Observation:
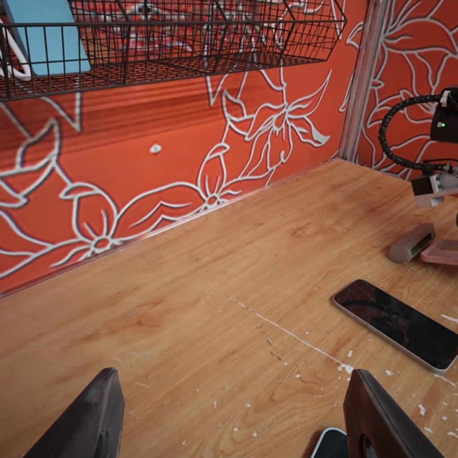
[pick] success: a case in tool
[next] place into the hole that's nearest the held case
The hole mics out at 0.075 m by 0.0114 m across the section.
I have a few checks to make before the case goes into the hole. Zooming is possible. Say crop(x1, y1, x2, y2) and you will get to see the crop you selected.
crop(358, 180, 458, 280)
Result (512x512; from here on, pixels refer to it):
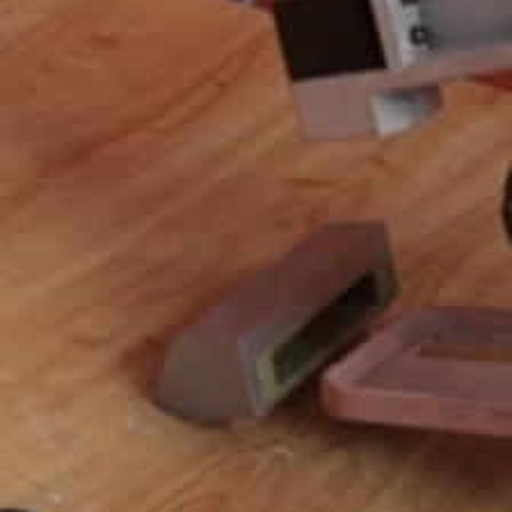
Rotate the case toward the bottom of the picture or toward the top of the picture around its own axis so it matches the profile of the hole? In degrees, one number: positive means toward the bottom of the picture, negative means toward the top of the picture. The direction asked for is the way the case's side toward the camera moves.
1
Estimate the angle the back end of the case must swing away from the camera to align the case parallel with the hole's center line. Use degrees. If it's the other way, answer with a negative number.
0
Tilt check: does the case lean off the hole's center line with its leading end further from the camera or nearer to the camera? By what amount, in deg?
0°
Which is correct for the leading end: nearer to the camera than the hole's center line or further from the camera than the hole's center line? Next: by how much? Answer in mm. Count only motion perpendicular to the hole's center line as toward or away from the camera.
1.5 mm further
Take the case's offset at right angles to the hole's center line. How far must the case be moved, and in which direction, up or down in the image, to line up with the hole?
9.7 mm up
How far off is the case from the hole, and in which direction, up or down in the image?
9.7 mm down
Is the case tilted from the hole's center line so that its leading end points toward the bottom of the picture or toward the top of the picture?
Up
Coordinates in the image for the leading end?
(361, 356)
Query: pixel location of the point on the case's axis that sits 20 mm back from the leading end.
(431, 362)
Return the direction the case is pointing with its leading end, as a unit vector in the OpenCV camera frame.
[-0.61, -0.04, 0.79]
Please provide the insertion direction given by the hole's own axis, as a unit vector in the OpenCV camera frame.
[-0.60, 0.05, 0.80]
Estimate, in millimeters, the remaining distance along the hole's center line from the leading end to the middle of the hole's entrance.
9.3 mm
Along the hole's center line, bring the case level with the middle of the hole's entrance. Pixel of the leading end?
(330, 357)
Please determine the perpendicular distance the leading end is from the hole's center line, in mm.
9.8
